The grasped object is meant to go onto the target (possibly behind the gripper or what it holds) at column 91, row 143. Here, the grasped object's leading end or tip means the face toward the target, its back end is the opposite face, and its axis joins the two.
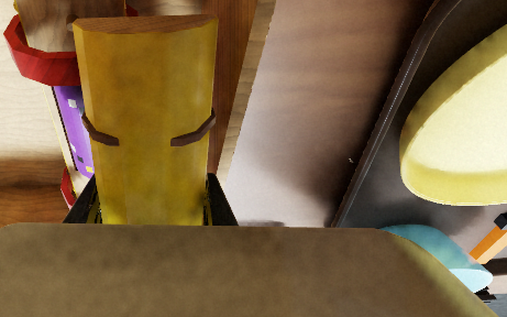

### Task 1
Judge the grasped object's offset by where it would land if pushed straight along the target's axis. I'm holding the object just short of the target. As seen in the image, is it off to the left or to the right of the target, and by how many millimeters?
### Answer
To the right, 28.4 mm
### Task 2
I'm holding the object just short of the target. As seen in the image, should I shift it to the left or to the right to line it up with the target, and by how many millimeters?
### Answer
To the left, 28.4 mm
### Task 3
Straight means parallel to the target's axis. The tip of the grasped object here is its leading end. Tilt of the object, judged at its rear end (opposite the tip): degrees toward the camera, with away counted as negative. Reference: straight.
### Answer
13.7°
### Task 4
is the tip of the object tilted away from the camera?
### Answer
yes
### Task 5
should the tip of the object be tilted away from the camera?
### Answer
no
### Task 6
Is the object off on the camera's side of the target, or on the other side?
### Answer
the camera's side
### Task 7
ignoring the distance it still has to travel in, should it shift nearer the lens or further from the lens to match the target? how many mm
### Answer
further from the lens, 2.1 mm
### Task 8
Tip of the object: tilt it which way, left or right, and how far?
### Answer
6.4° to the left
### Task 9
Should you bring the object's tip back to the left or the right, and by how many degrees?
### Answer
The left, 6.4°
